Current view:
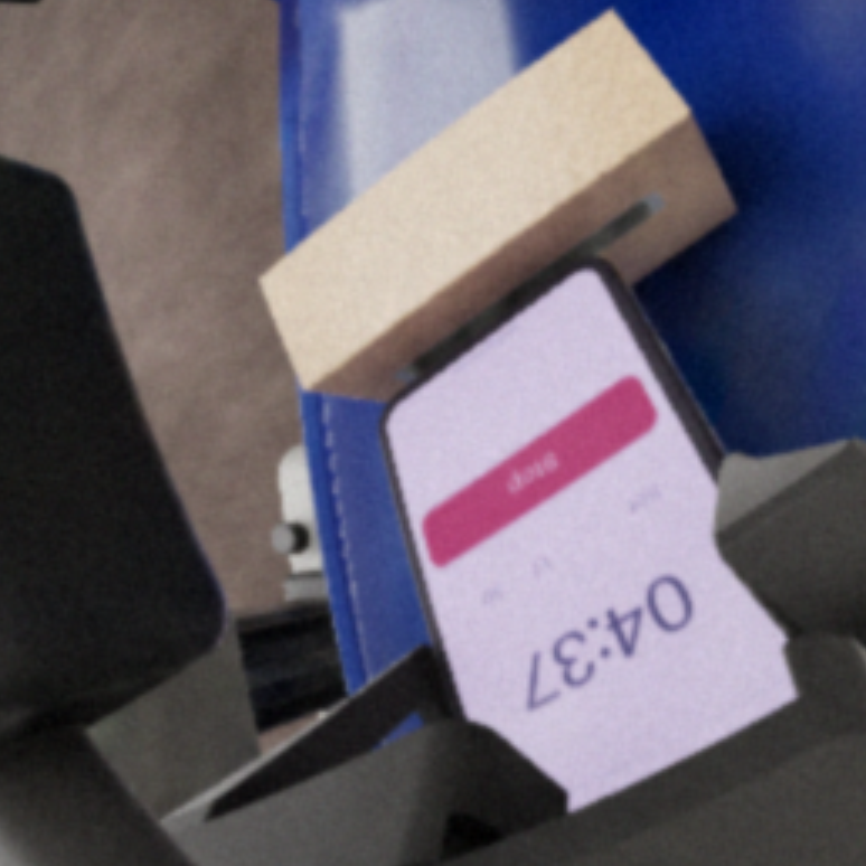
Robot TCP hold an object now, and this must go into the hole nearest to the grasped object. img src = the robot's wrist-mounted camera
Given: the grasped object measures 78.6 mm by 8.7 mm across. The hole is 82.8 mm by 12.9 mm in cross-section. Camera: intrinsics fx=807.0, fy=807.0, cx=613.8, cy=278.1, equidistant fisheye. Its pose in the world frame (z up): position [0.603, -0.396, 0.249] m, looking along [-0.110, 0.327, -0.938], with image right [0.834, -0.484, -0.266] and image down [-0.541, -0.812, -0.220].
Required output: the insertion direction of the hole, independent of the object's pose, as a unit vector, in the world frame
[-0.03, 1.00, 0.00]
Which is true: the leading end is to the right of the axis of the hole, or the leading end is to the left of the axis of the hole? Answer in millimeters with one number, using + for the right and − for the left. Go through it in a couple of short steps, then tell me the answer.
Leading end at (487, 335), hole at (525, 292)
Gap along the axis ≈ 6.9 mm
Pushed straight in, it lands at (475, 314)
Its miss has a component of 54.3 px to the left
Scale that way ≈ 3.67 px/mm
Offset = 54.3 / 3.67 = 14.8 mm
So: -14.8
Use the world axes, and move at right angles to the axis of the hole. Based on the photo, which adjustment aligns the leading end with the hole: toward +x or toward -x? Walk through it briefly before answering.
Move to the right ≈ 14.8 mm, along [0.97, 0.02, -0.25]
Move further from the camera ≈ 4.1 mm, along [-0.25, -0.01, -0.97]
x: 14.8 × 0.97 + 4.1 × -0.25 = 13.3 mm
So: +x
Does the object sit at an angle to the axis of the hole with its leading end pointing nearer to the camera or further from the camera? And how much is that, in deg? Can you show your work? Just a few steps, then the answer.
If it were straight, the object would be seen about 70° from end-on
It's seen about 46° from end-on
Its rear end leans 70 - 46 = 24° nearer to the camera, so its leading end points further from the camera
So: 24° further
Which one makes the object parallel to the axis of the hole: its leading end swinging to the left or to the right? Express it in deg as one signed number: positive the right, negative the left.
-5
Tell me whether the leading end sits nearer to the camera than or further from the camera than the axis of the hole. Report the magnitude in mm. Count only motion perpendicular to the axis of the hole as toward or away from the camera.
Can't tell exactly from this view: somewhere between 7.0 mm nearer and 4.0 mm further. A closer look or another angle would help.
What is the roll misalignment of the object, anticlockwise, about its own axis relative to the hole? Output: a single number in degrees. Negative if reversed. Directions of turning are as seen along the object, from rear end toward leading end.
0
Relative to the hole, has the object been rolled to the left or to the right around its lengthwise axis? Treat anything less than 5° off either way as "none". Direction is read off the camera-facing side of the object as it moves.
none
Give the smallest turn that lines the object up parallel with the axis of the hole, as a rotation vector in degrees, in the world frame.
[25, 1, -1]
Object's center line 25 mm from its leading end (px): (512, 404)
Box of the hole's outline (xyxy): [399, 198, 655, 376]
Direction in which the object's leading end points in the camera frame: [-0.36, -0.63, 0.69]
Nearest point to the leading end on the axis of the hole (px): (537, 313)
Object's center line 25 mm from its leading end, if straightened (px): (531, 415)
